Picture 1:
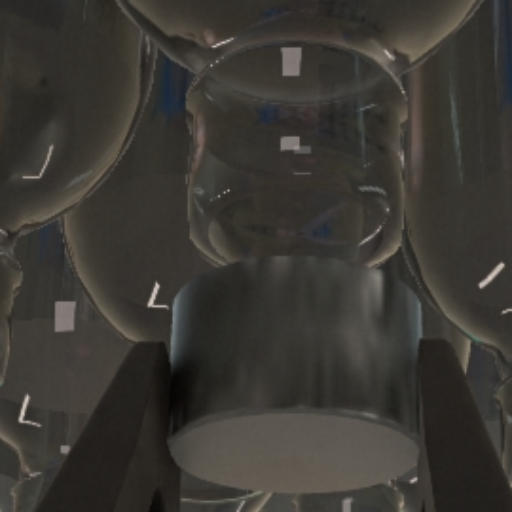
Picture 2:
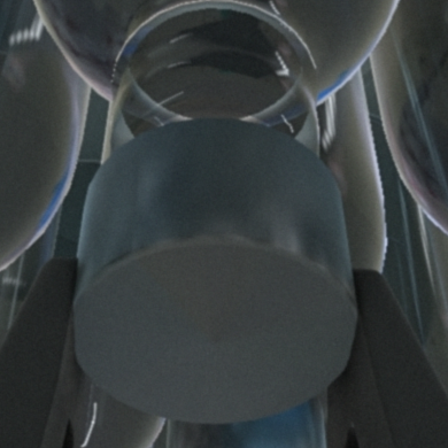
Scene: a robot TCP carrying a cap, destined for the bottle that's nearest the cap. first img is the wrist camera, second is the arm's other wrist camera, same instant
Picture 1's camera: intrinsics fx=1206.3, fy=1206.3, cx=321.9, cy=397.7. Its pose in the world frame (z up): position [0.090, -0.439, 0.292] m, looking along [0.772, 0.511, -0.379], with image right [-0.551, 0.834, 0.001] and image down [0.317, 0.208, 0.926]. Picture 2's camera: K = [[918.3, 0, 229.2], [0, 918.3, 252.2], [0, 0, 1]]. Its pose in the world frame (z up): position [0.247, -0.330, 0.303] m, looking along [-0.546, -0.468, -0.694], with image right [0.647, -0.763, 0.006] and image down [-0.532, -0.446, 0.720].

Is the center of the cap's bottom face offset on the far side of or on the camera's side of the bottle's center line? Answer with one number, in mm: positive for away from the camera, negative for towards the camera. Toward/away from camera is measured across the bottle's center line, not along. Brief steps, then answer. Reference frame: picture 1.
Picture 1: leading end at (297, 314), bottle at (296, 236)
Picture 2: leading end at (213, 221), bottle at (214, 178)
Let g be the gap along the axis, d the offset away from picture 1's camera, and s the offset to the right in picture 1
s ≈ 0.2 mm
In picture 1 it looks 8.8 mm out along the axis: 0.87 g + 0.5 d = 8.8
In picture 2 it looks 4.6 mm out along the axis: 0.66 g - 0.74 d - 0.09 s = 4.6
Solving: g = 9.1 mm, d = 1.8 mm
Answer: +1.8

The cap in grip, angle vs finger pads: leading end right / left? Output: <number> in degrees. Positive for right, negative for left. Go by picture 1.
0

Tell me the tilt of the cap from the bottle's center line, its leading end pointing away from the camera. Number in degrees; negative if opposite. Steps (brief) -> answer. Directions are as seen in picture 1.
Leading end at (297, 314)
10 mm back along its center line: (296, 396)
If it were straight, that would be at (296, 396)
The difference has a component of 0.5 px away from the camera
At about 3.46 px/mm, that's 0.5 / 3.46 = 0.1 mm
Its rear end leans asin(0.1 / 10) = 1° that way, so its leading end points towards the camera
Answer: -1
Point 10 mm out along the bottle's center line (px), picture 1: (295, 314)
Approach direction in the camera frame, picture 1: [0.00, -0.93, 0.38]
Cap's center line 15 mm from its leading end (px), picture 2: (213, 327)
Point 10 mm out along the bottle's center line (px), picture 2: (213, 239)
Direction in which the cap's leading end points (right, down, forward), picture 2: [-0.01, -0.71, 0.70]
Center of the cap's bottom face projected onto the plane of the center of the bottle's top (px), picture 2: (214, 166)
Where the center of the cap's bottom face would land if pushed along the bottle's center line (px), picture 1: (297, 243)
